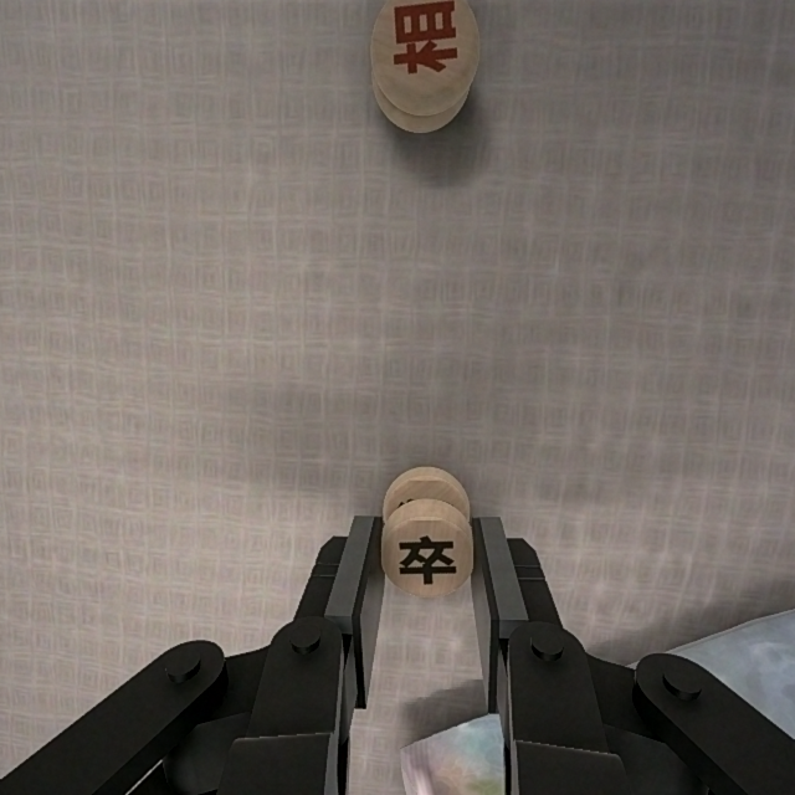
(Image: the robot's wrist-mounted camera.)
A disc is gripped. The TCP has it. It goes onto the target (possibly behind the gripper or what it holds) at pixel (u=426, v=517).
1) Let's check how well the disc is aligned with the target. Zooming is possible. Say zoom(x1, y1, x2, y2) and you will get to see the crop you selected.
zoom(320, 450, 490, 620)
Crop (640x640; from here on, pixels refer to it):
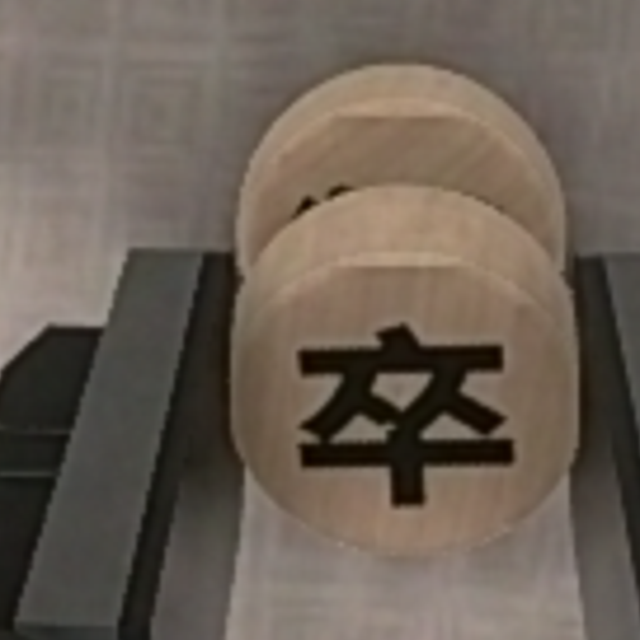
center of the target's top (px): [400, 256]
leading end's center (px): [405, 323]
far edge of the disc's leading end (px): [401, 464]
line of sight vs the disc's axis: 33 degrees
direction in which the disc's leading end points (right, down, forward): [0.07, -0.30, 0.95]
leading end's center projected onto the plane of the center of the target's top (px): [405, 297]
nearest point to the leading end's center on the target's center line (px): [399, 281]
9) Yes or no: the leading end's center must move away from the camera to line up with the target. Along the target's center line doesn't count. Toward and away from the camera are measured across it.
no
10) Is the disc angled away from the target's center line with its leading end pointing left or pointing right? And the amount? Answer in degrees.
0 degrees
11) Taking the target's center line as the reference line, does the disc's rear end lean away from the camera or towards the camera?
away
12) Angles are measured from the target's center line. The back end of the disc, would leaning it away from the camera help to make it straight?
No
